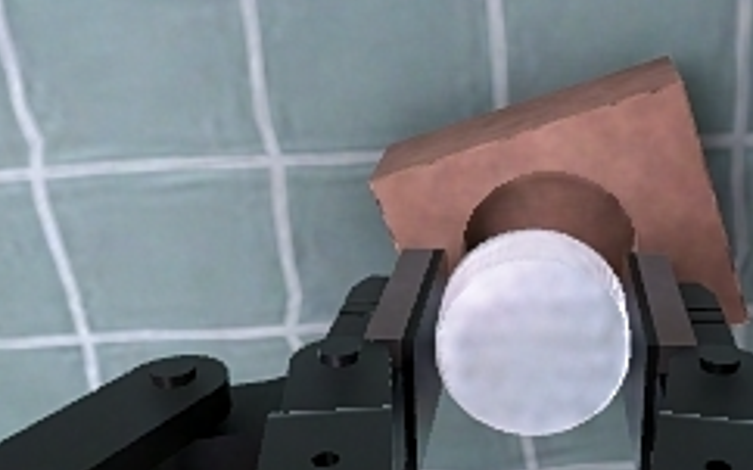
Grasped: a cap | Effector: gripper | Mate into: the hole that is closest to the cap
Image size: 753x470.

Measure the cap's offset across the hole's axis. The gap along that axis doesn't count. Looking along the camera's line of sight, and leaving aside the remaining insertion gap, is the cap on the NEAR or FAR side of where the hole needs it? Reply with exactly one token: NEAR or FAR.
FAR

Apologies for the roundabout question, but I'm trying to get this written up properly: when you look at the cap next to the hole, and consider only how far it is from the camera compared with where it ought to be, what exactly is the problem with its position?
It's too far from the camera

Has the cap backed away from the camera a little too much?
Yes

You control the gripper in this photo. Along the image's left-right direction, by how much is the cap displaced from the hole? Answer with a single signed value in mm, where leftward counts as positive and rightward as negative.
+2.7 mm

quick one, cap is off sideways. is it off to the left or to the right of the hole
to the left
